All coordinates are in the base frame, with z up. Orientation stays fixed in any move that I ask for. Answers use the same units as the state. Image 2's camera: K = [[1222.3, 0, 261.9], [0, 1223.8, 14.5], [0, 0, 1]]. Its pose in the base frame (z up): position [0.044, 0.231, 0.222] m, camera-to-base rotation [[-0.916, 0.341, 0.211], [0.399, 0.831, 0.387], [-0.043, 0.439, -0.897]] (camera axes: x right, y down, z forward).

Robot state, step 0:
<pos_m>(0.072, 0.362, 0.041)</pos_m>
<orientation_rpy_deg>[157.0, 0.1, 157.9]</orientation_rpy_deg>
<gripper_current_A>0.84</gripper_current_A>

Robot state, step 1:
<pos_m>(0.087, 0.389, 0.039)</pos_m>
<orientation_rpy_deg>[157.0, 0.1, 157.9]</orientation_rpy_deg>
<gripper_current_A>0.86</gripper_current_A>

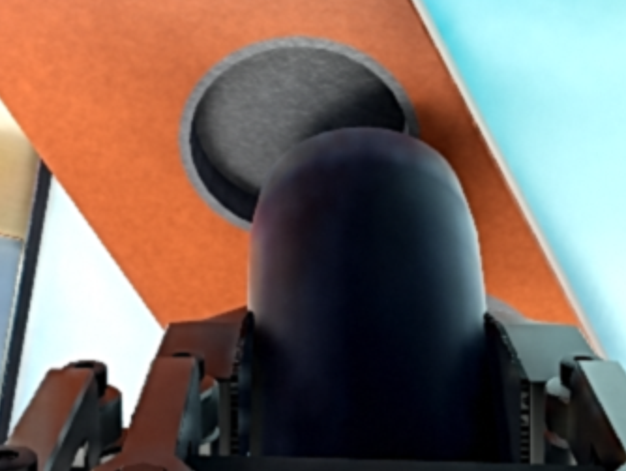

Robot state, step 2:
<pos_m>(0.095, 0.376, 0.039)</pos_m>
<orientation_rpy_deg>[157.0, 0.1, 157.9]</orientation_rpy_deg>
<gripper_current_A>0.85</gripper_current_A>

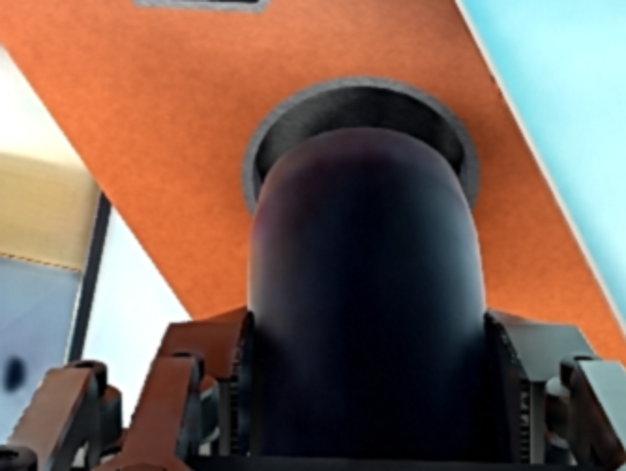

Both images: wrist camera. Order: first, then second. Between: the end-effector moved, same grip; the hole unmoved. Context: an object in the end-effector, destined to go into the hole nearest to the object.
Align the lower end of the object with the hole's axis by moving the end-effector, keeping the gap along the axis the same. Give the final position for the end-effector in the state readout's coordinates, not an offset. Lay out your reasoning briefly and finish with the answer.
Now at (0.095, 0.376, 0.039)
Move by (-0.001, -0.003, 0.000)
x: 0.095 - 0.001 = 0.094
y: 0.376 - 0.003 = 0.373
z: 0.039 + 0.000 = 0.039
Answer: (0.094, 0.373, 0.039)
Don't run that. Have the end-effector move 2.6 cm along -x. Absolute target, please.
(0.069, 0.376, 0.039)
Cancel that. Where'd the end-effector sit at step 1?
(0.087, 0.389, 0.039)
